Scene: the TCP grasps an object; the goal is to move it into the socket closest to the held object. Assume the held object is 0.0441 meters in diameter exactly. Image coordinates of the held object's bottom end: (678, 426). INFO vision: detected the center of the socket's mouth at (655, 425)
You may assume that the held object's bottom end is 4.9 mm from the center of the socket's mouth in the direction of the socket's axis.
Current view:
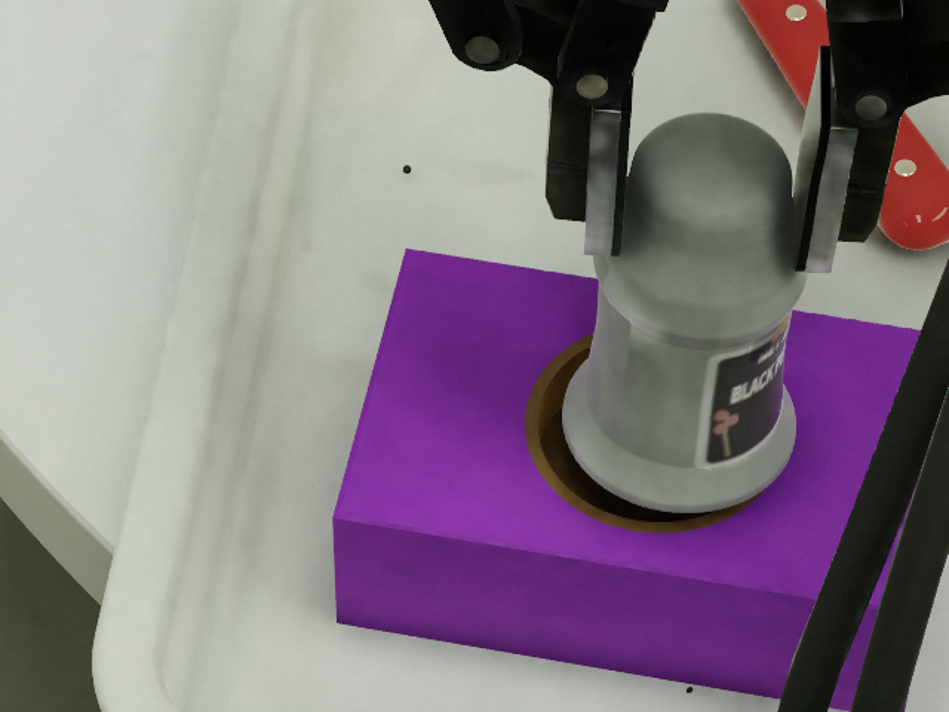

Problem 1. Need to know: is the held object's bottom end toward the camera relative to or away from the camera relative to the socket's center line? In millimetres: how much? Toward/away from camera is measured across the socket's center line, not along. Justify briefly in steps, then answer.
Leading end at (678, 426), socket at (655, 425)
Gap along the axis ≈ 4.9 mm
Pushed straight in, it lands at (676, 441)
Its miss has a component of 14.5 px toward the camera
Scale that way ≈ 4.23 px/mm
Offset = 14.5 / 4.23 = 3.4 mm
Answer: toward, 3.4 mm
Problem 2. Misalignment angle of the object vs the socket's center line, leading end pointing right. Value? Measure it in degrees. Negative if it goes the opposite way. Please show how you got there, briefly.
Leading end at (678, 426)
50 mm back along its center line: (702, 241)
If it were straight, that would be at (693, 258)
The difference has a component of 7.8 px right
At about 5.63 px/mm, that's 7.8 / 5.63 = 1.4 mm
Its back end leans asin(1.4 / 50) = 2° that way, so its leading end points left
Answer: -2
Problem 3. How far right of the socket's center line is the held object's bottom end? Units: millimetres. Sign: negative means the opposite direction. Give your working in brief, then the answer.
Leading end at (678, 426), socket at (655, 425)
Gap along the axis ≈ 4.9 mm
Pushed straight in, it lands at (676, 441)
Its miss has a component of 22.3 px right
Scale that way ≈ 5.27 px/mm
Offset = 22.3 / 5.27 = 4.2 mm
Answer: 4.2
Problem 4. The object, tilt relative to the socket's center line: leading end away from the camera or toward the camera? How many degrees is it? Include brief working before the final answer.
Leading end at (678, 426)
50 mm back along its center line: (702, 241)
If it were straight, that would be at (693, 258)
The difference has a component of 18.4 px away from the camera
At about 4.34 px/mm, that's 18.4 / 4.34 = 4.2 mm
Its back end leans asin(4.2 / 50) = 5° that way, so its leading end points toward the camera
Answer: toward, 5°
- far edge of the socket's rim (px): (664, 332)
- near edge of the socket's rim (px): (647, 521)
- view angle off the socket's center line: 37°
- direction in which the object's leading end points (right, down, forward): [-0.04, 0.67, 0.74]
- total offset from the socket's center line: 5.5 mm
